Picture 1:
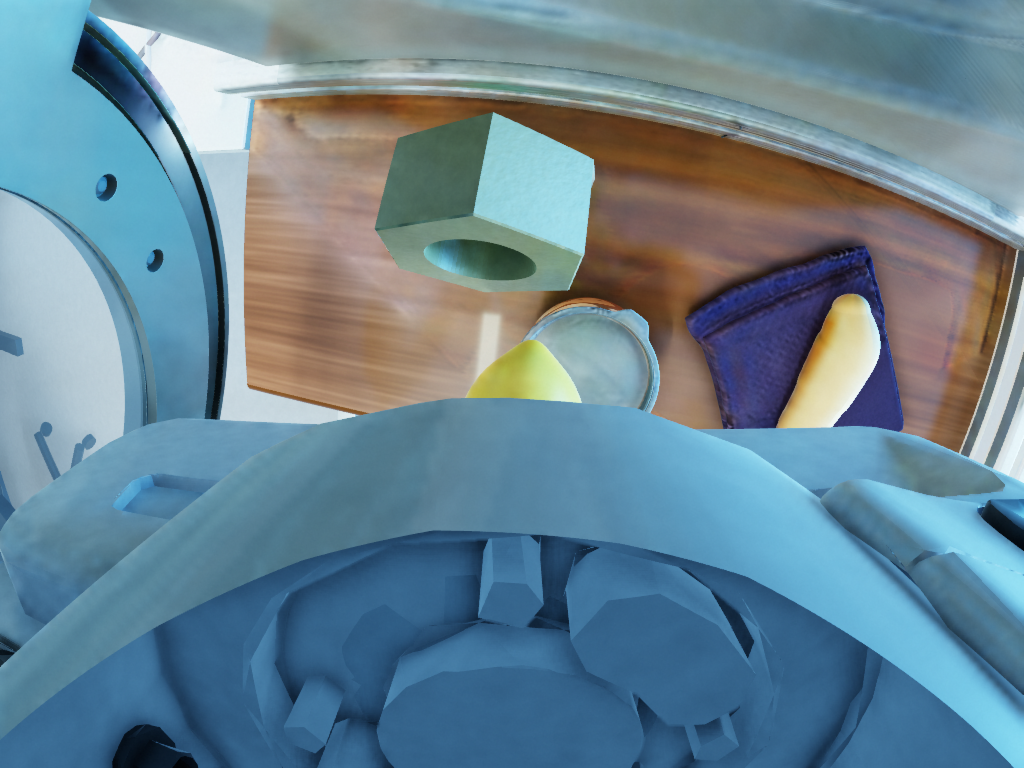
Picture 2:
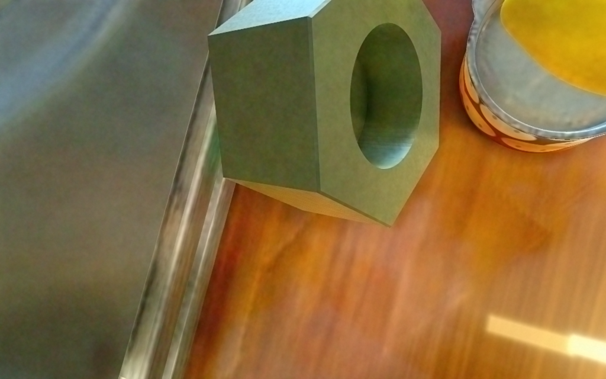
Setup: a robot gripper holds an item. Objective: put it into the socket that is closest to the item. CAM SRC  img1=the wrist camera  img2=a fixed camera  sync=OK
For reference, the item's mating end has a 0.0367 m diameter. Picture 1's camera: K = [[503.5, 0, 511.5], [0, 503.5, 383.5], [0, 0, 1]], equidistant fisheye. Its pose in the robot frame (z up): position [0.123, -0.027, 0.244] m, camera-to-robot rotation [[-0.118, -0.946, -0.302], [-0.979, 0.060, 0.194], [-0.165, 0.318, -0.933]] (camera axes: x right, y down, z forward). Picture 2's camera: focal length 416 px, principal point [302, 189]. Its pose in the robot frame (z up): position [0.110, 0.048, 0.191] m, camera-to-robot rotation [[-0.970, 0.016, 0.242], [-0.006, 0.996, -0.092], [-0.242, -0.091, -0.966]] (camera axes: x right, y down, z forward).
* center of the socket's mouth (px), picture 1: [479, 261]
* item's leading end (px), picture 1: [533, 339]
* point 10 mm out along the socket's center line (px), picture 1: [475, 290]
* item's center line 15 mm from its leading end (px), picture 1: [527, 386]
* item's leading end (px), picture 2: [501, 13]
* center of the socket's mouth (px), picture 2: [390, 98]
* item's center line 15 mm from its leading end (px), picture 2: [575, 4]
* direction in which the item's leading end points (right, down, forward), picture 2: [-0.77, -0.13, 0.62]
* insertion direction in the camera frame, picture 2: [-0.75, -0.12, 0.65]
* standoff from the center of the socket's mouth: 23.9 mm
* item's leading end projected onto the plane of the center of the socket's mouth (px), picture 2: [408, 27]
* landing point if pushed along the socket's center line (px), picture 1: [542, 269]
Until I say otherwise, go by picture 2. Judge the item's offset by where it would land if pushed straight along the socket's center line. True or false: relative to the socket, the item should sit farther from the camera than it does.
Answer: False
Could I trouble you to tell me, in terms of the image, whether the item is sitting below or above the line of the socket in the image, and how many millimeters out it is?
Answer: Above, 18.1 mm
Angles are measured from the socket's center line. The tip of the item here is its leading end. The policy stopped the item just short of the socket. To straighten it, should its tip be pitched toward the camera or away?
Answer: Its tip should be pitched away from the camera.
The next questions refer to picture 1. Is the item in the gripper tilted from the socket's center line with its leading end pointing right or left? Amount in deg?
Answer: 0°
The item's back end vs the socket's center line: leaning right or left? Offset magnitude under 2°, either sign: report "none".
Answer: none
